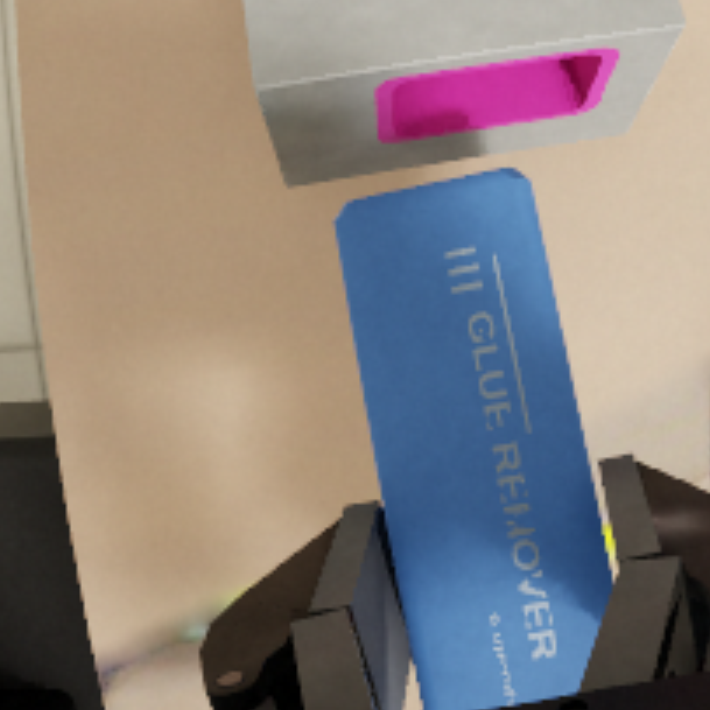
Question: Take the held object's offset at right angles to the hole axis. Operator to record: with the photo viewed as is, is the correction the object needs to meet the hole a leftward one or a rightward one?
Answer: Rightward
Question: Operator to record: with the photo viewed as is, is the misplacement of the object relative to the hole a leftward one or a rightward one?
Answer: Leftward
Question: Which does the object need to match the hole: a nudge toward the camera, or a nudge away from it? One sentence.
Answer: It needs a nudge toward the camera.
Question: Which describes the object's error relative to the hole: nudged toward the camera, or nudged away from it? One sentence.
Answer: It's nudged away from the camera.
